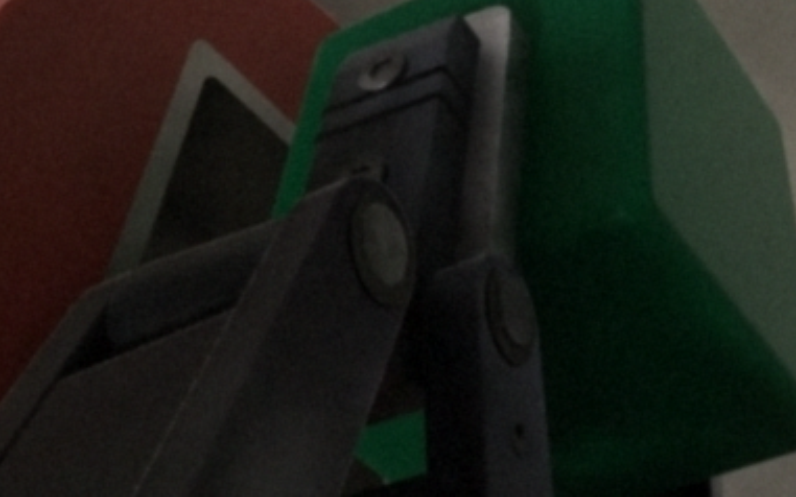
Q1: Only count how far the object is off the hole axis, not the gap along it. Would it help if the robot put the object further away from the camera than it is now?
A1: No

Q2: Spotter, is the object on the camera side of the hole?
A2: No
